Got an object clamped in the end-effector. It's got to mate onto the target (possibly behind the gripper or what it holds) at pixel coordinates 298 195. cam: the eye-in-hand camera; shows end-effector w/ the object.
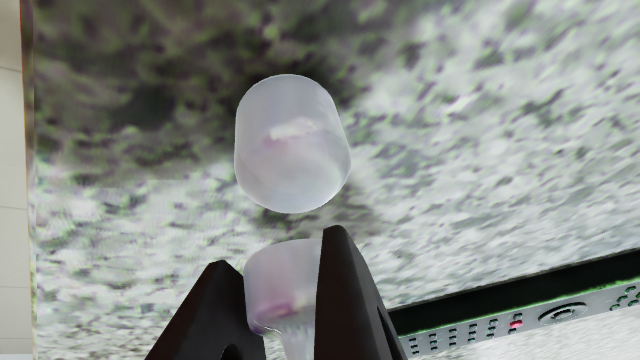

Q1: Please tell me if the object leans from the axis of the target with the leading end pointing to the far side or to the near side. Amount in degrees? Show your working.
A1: If it were straight, the object would be seen about 61° from end-on
It's seen about 68° from end-on
Its tail end leans 68 - 61 = 7° to the far side, so its leading end points to the near side
=> Near side, 7 deg
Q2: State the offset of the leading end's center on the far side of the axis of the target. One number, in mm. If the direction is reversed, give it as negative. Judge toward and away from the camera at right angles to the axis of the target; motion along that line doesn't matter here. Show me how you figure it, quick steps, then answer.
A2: Leading end at (297, 260), target at (298, 195)
Gap along the axis ≈ 17.1 mm
Pushed straight on, it lands at (289, 196)
Its miss has a component of 0.0 px to the far side
Scale that way ≈ 2.56 px/mm
Offset = 0.0 / 2.56 = 0.0 mm
=> 0.0
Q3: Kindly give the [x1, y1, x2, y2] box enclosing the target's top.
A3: [262, 172, 332, 216]
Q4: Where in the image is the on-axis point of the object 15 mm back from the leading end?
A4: (306, 333)
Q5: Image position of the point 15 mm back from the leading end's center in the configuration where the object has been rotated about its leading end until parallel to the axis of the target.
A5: (306, 330)
